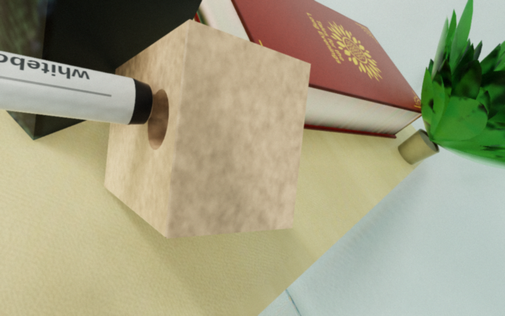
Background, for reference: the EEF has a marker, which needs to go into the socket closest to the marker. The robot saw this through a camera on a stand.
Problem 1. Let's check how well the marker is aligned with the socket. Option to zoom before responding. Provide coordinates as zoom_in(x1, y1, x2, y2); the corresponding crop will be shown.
zoom_in(0, 0, 230, 230)
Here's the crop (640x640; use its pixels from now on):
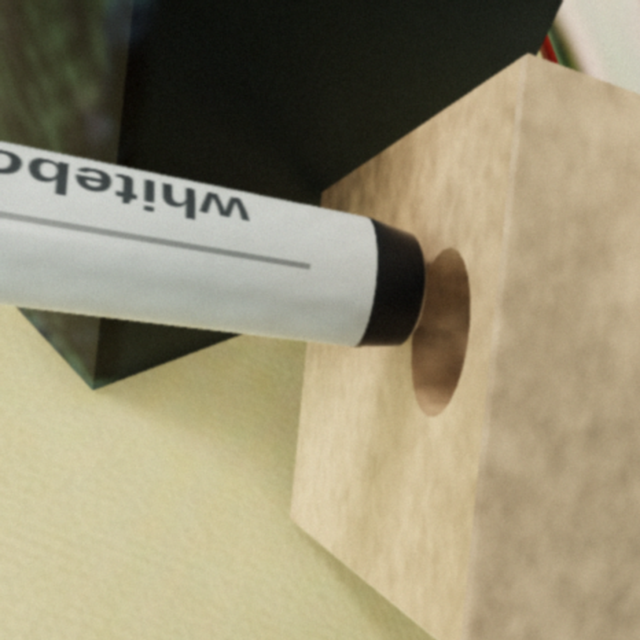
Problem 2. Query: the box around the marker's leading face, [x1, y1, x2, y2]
[393, 233, 430, 347]
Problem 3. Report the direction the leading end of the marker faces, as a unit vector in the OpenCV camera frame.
[0.80, 0.06, 0.60]
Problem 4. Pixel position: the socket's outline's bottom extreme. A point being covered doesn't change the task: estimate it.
(427, 416)
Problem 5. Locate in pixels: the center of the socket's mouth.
(438, 332)
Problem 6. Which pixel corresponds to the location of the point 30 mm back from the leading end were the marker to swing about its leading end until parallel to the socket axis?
(133, 242)
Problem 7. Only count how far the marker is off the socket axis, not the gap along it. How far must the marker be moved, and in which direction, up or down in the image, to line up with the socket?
4.6 mm down
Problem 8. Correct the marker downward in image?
Yes
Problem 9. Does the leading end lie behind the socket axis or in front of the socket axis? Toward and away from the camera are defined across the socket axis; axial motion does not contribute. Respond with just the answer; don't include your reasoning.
Behind
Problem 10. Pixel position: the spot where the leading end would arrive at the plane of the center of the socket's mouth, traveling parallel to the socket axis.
(421, 292)
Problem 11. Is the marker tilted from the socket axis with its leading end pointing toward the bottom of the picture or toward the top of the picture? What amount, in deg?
Up, 1°
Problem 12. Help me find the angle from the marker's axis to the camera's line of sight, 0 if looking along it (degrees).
73°
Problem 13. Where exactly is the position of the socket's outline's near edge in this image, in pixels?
(468, 339)
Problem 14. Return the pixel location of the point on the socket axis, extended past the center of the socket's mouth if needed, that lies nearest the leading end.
(427, 331)
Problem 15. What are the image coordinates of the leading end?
(410, 291)
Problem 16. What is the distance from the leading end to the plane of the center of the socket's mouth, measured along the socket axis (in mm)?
1.4 mm
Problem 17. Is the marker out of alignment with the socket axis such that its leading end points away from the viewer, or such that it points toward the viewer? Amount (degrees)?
Away, 1°
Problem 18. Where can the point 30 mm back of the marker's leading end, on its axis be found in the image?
(133, 245)
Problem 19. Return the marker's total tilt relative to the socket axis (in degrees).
1°
